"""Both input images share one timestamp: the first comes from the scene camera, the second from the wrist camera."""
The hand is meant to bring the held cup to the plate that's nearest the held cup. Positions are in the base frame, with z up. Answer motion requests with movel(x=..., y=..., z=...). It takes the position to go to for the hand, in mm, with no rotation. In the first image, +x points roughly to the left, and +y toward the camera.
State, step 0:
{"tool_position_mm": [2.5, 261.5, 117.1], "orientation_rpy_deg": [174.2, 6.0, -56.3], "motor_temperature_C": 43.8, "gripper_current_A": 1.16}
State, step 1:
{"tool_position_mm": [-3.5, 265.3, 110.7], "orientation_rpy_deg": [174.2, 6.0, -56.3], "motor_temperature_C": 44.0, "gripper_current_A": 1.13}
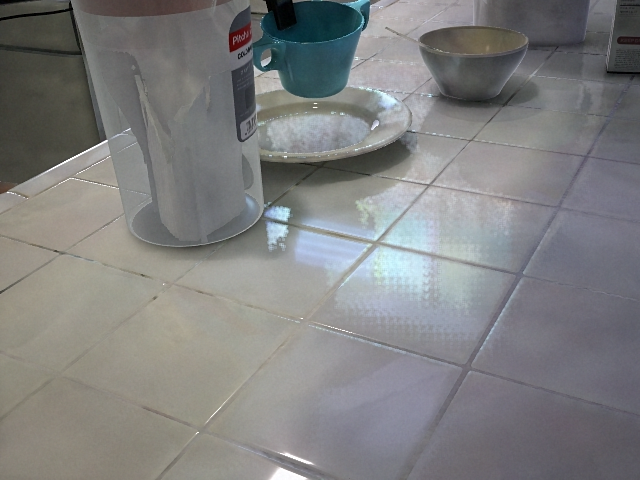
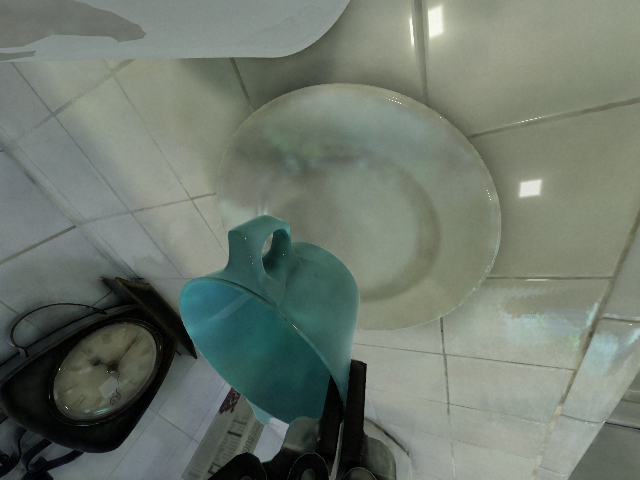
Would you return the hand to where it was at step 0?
movel(x=2.5, y=261.5, z=117.1)
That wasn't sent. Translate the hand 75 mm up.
movel(x=-3.5, y=265.3, z=185.7)
